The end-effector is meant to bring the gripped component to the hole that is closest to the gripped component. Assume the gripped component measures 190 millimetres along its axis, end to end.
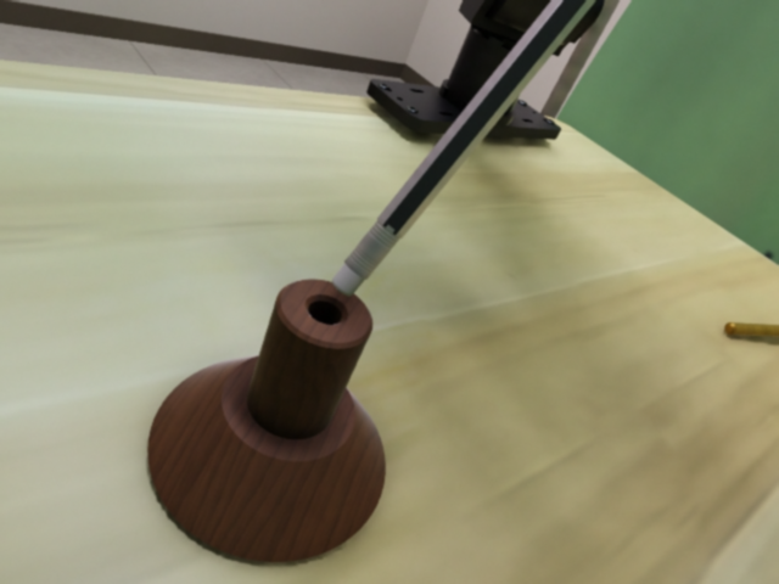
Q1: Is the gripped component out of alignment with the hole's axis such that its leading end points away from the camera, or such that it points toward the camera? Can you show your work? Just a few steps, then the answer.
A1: If it were straight, the gripped component would be seen about 54° from end-on
It's seen about 77° from end-on
Its top leans 77 - 54 = 23° away from the camera, so its leading end points toward the camera
So: Toward
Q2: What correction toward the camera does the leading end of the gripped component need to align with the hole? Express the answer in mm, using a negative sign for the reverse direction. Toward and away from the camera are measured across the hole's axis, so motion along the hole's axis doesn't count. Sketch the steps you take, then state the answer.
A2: Leading end at [340, 289], hole at [326, 309]
Gap along the axis ≈ 5.6 mm
Pushed straight in, it lands at [333, 305]
Its miss has a component of 6.0 px away from the camera
Scale that way ≈ 2.4 px/mm
Offset = 6.0 / 2.4 = 2.5 mm
So: 2.5
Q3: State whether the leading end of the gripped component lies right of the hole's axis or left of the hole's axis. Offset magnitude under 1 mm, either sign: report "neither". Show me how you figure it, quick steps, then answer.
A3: Leading end at [340, 289], hole at [326, 309]
Gap along the axis ≈ 5.6 mm
Pushed straight in, it lands at [333, 305]
Its miss has a component of 5.6 px right
Scale that way ≈ 3.86 px/mm
Offset = 5.6 / 3.86 = 1.5 mm
So: Right
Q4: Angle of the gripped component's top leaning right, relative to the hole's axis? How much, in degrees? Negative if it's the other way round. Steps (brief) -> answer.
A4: Leading end at [340, 289]
50 mm back along its center line: [467, 131]
If it were straight, that would be at [411, 106]
The difference has a component of 66.2 px right
At about 4.48 px/mm, that's 66.2 / 4.48 = 14.8 mm
Its top leans asin(14.8 / 50) = 17° that way, so its leading end points left
So: 17
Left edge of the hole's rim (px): [307, 302]
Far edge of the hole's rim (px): [331, 297]
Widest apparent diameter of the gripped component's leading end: 26 px
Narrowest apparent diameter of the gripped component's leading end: 6 px
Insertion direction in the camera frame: [-0.34, 0.75, 0.57]
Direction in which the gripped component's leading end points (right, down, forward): [-0.63, 0.76, 0.18]
